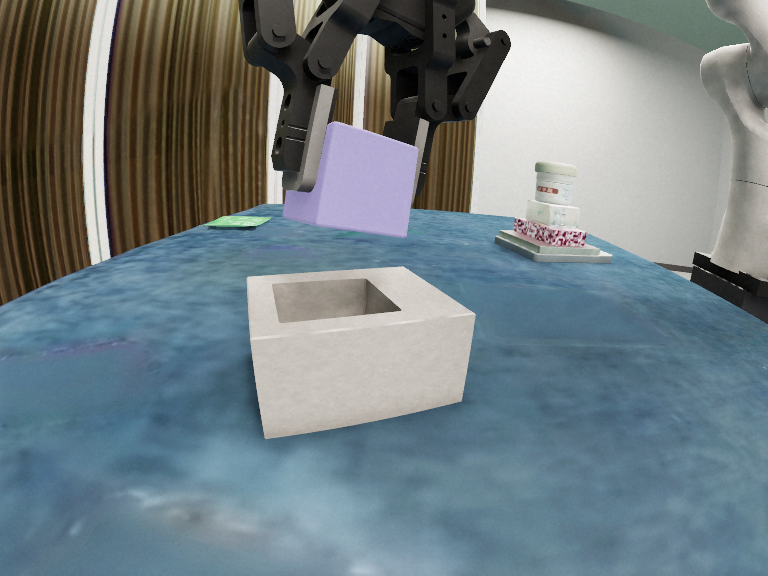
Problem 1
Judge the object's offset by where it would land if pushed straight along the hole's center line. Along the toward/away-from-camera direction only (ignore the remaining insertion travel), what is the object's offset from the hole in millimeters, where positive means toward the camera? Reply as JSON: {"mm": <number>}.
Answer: {"mm": -8.1}
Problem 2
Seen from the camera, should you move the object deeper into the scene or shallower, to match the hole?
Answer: Shallower
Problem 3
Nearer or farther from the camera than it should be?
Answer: farther
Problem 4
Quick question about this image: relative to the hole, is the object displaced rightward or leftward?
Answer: It's displaced rightward.
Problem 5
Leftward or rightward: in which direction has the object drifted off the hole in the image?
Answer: Rightward
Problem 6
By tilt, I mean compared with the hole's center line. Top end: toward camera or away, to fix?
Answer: toward
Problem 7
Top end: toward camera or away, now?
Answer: away
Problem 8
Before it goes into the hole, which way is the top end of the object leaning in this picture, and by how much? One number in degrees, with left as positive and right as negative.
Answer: -8°
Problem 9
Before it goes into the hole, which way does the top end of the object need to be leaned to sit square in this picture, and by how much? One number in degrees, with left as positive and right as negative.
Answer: 8°
